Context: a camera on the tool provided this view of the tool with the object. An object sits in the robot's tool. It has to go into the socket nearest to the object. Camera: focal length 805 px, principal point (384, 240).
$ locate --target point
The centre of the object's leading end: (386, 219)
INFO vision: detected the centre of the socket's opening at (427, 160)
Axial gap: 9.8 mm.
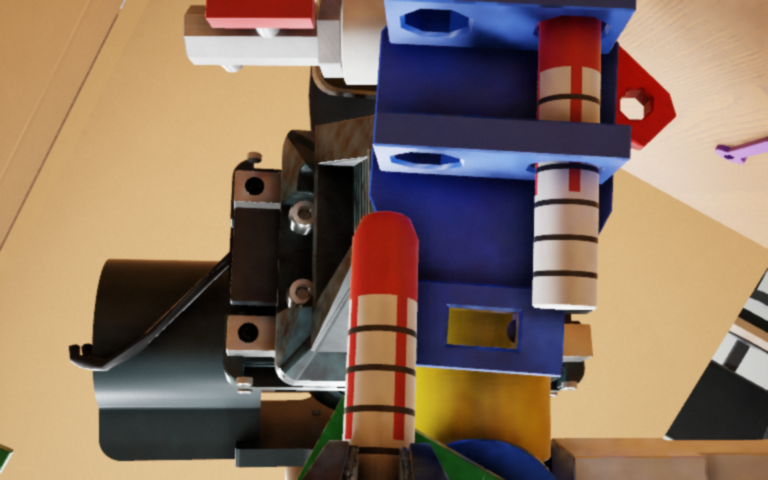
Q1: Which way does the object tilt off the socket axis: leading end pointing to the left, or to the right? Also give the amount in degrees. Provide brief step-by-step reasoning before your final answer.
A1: Leading end at (386, 219)
30 mm back along its center line: (378, 442)
If it were straight, that would be at (373, 441)
The difference has a component of 6.1 px to the right
At about 7.73 px/mm, that's 6.1 / 7.73 = 0.8 mm
Its rear end leans asin(0.8 / 30) = 2° that way, so its leading end points to the left
Answer: Left, 2°
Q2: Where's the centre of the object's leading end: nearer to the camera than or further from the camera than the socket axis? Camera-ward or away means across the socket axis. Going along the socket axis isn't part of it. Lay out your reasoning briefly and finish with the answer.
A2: Leading end at (386, 219), socket at (427, 160)
Gap along the axis ≈ 9.8 mm
Pushed straight in, it lands at (390, 149)
Its miss has a component of 9.5 px nearer to the camera
Scale that way ≈ 1.53 px/mm
Offset = 9.5 / 1.53 = 6.2 mm
Answer: Nearer
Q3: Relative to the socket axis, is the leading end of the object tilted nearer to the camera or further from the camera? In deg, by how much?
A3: Further, 13°
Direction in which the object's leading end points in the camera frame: [0.03, -0.94, 0.34]
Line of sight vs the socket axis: 78°
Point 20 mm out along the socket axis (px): (420, 297)
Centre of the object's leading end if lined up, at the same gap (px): (423, 227)
